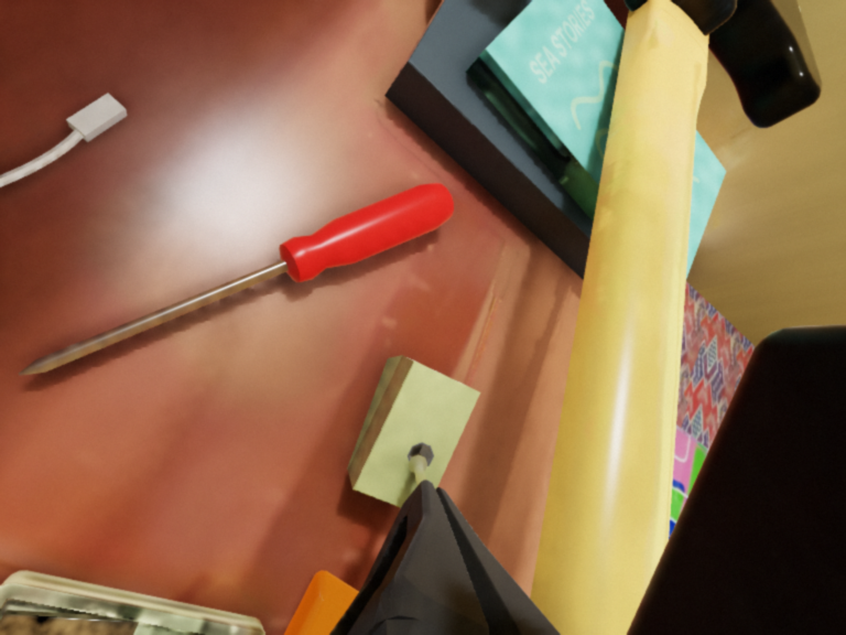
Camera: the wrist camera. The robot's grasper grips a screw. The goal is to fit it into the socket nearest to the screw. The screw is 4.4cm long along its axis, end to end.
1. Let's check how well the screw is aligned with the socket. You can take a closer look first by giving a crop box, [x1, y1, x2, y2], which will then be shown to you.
[370, 420, 490, 540]
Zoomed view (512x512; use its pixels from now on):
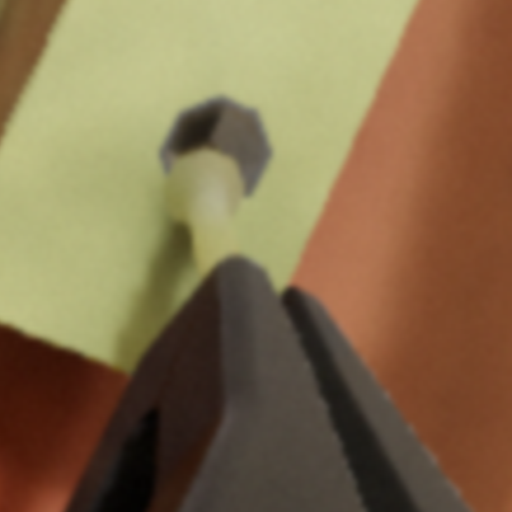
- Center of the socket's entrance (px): (216, 153)
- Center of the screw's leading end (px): (202, 183)
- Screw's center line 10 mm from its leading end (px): (212, 230)
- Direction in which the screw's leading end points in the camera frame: [-0.10, -0.10, 0.99]
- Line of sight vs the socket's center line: 23 degrees
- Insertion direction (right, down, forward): [-0.25, -0.02, 0.97]
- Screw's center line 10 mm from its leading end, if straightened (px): (228, 220)
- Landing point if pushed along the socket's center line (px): (200, 181)
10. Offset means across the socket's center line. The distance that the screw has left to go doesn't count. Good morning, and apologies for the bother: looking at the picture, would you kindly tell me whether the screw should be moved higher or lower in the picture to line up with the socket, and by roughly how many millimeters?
Higher, by 3 mm
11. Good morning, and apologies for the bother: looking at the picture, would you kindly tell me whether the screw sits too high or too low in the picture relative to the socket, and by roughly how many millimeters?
Too low, by 3 mm
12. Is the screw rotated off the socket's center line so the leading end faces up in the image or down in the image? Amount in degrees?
Up, 5 degrees
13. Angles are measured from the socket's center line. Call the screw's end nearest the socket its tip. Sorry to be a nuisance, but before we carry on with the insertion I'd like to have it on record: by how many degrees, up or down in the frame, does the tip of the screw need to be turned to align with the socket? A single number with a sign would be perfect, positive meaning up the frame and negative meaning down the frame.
-5°
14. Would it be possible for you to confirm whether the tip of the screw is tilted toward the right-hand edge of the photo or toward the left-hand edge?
It is tilted toward the right-hand edge.
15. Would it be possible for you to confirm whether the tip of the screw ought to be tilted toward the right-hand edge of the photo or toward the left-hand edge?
It ought to be tilted toward the left-hand edge.
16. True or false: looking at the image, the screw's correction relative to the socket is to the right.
True
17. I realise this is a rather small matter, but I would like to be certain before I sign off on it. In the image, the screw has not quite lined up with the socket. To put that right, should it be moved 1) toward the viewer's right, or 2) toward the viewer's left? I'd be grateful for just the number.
1
